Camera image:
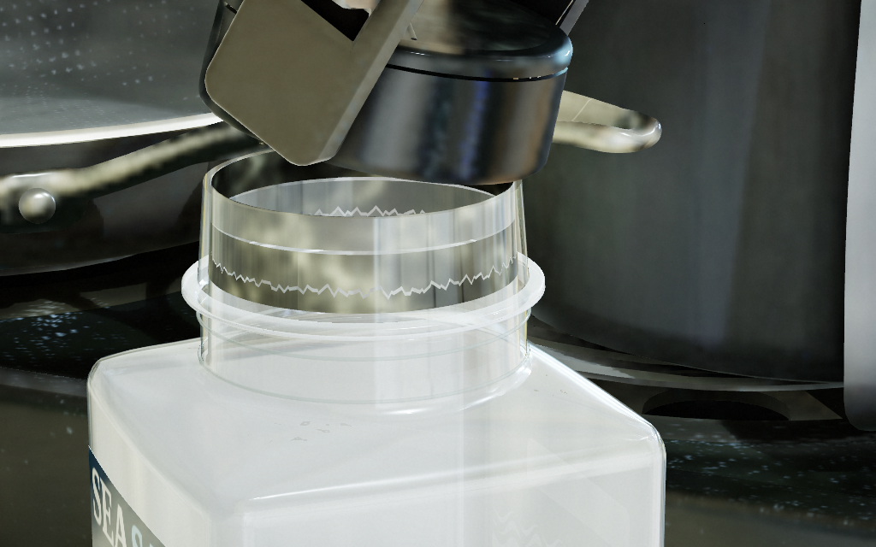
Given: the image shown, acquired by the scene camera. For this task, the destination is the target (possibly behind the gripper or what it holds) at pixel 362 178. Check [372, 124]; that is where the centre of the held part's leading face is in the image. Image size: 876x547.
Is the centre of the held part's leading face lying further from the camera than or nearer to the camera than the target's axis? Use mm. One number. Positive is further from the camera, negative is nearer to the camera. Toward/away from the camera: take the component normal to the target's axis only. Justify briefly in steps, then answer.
Lower end at [372, 124], target at [362, 178]
Gap along the axis ≈ 6.9 mm
Pushed straight on, it lands at [373, 167]
Its miss has a component of 10.2 px further from the camera
Scale that way ≈ 1.56 px/mm
Offset = 10.2 / 1.56 = 6.5 mm
Answer: 6.5
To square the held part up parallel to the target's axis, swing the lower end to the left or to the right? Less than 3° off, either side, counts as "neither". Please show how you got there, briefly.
Lower end at [372, 124]
10 mm back along its center line: [386, 62]
If it were straight, that would be at [372, 60]
The difference has a component of 13.6 px to the right
At about 6.55 px/mm, that's 13.6 / 6.55 = 2.1 mm
Its rear end leans asin(2.1 / 10) = 12° that way, so its lower end points to the left
Answer: Right
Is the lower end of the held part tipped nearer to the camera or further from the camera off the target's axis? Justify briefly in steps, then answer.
If it were straight, the held part would be seen about 77° from end-on
It's seen about 75° from end-on
Its rear end leans 77 - 75 = 2° nearer to the camera, so its lower end points further from the camera
Answer: Further
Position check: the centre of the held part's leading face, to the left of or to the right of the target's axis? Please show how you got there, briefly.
Lower end at [372, 124], target at [362, 178]
Gap along the axis ≈ 6.9 mm
Pushed straight on, it lands at [373, 167]
Its miss has a component of 10.8 px to the right
Scale that way ≈ 6.53 px/mm
Offset = 10.8 / 6.53 = 1.7 mm
Answer: Right
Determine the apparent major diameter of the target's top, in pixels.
320 px
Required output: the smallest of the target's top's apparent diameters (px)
77 px
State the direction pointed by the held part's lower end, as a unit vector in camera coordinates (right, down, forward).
[-0.21, 0.93, 0.31]
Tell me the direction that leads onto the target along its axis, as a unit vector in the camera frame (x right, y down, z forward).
[0.00, 0.96, 0.28]
